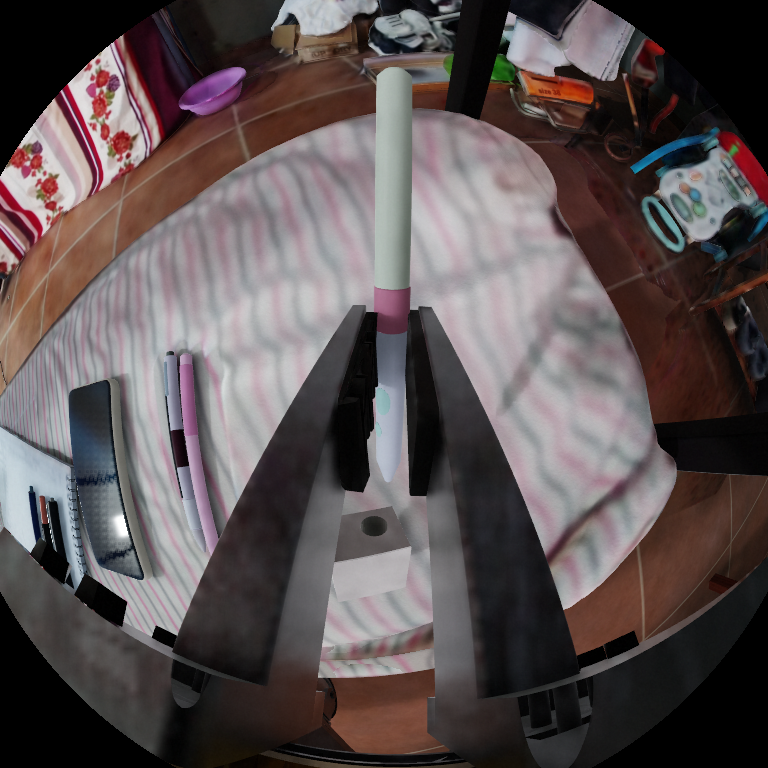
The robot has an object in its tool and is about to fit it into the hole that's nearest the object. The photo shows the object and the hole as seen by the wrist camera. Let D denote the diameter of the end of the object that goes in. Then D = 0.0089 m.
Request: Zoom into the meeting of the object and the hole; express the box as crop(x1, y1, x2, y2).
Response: crop(310, 410, 470, 570)
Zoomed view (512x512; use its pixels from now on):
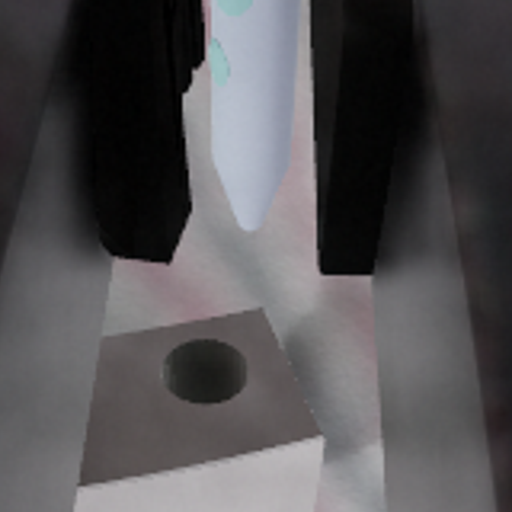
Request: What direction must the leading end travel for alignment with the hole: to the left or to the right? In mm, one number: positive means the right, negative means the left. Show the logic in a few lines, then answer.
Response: Leading end at (250, 221), hole at (205, 371)
Gap along the axis ≈ 21.9 mm
Pushed straight in, it lands at (246, 339)
Its miss has a component of 40.1 px to the right
Scale that way ≈ 7.48 px/mm
Offset = 40.1 / 7.48 = 5.4 mm
Final answer: -5.4
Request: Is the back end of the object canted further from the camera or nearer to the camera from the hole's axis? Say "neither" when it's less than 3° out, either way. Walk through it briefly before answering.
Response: Leading end at (250, 221)
30 mm back along its center line: (255, 33)
If it were straight, that would be at (258, 8)
The difference has a component of 22.2 px nearer to the camera
At about 4.67 px/mm, that's 22.2 / 4.67 = 4.8 mm
Its back end leans asin(4.8 / 30) = 9° that way, so its leading end points further from the camera
Final answer: nearer
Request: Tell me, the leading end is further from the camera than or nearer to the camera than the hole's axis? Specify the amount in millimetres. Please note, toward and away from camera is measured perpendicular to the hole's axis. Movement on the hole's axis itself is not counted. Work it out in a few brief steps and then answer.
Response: Leading end at (250, 221), hole at (205, 371)
Gap along the axis ≈ 21.9 mm
Pushed straight in, it lands at (246, 339)
Its miss has a component of 32.4 px further from the camera
Scale that way ≈ 5.46 px/mm
Offset = 32.4 / 5.46 = 5.9 mm
Final answer: 5.9 mm further
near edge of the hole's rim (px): (203, 404)
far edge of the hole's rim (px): (206, 339)
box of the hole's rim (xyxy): [161, 339, 249, 404]
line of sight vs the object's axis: 40°
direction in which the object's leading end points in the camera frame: [-0.01, 0.85, 0.53]
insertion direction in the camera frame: [-0.02, 0.92, 0.39]
